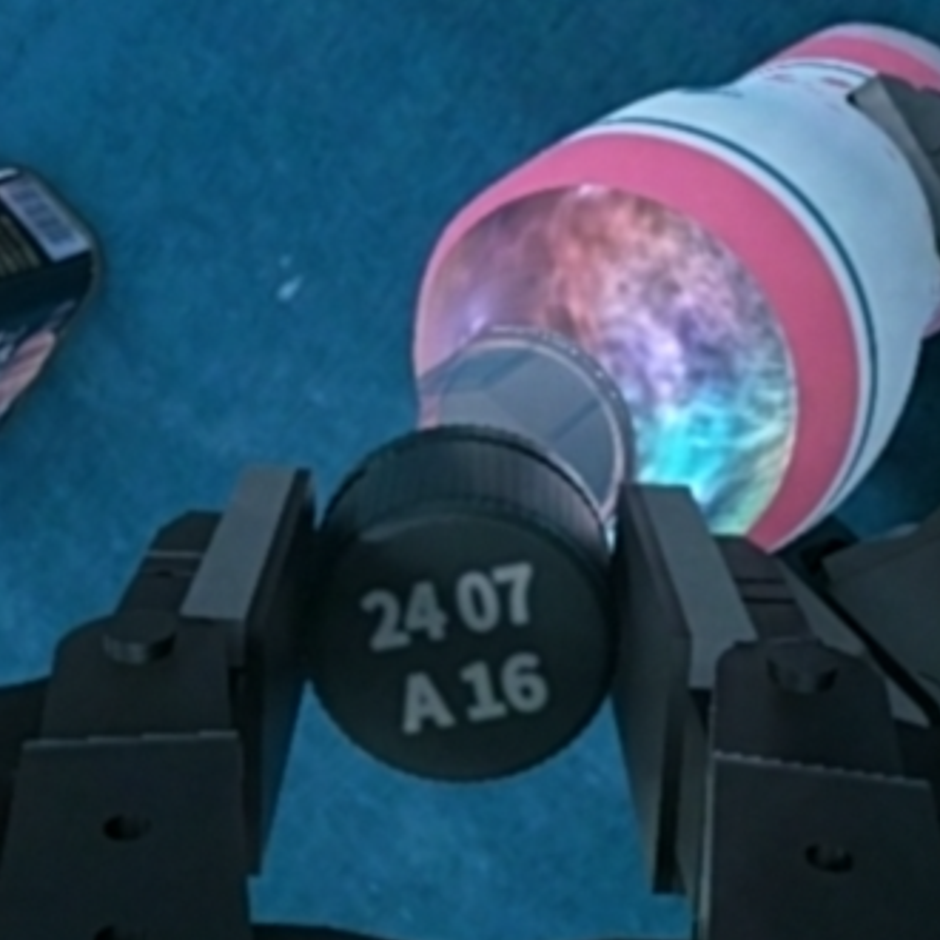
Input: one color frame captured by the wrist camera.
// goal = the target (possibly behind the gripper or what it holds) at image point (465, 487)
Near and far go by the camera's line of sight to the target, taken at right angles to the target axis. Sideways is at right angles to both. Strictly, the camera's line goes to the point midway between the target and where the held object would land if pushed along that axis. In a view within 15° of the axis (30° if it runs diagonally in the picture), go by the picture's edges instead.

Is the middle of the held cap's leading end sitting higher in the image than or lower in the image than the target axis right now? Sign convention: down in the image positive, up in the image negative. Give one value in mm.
5.8
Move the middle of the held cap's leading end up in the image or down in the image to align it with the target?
Up
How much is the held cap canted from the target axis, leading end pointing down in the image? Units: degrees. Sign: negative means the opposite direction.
-18
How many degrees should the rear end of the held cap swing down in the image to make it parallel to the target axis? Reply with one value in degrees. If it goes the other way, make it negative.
-18
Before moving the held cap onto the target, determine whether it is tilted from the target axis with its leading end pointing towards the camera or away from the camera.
Away
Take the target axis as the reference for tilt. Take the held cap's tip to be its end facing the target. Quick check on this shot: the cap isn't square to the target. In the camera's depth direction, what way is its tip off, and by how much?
Away from the camera, 19°
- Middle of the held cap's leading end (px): (461, 561)
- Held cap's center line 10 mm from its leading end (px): (461, 606)
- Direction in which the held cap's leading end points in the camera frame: [0.02, -0.25, 0.97]
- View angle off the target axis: 34 degrees
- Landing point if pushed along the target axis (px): (491, 535)
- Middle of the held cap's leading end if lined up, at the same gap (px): (434, 512)
